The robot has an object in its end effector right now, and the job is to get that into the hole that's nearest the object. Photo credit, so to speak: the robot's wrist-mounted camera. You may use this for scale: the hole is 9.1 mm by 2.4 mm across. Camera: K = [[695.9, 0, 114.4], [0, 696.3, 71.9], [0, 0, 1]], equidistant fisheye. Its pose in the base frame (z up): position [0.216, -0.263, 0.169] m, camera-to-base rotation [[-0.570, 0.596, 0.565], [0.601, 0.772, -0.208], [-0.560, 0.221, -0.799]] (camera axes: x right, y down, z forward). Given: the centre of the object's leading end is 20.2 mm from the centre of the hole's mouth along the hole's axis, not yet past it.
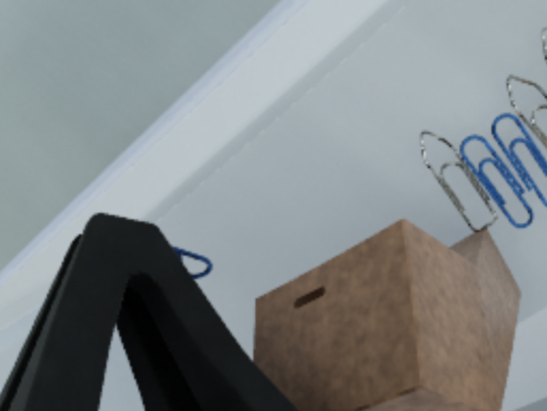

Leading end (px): [209, 272]
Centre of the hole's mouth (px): [309, 297]
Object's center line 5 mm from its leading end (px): [189, 265]
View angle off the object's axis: 65 degrees
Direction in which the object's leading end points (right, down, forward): [0.90, 0.37, 0.21]
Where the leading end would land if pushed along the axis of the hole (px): [277, 305]
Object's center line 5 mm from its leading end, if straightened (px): [191, 263]

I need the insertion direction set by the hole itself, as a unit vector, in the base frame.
[0.00, 0.82, -0.58]

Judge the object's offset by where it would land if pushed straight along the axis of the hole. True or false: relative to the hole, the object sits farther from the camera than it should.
True

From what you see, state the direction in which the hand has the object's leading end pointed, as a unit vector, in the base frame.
[-0.17, 0.79, -0.59]

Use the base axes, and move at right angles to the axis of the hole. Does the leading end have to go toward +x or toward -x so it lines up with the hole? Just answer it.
-x

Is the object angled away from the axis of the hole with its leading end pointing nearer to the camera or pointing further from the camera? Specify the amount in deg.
6 degrees nearer

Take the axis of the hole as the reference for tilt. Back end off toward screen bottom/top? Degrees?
Toward screen bottom, 8°
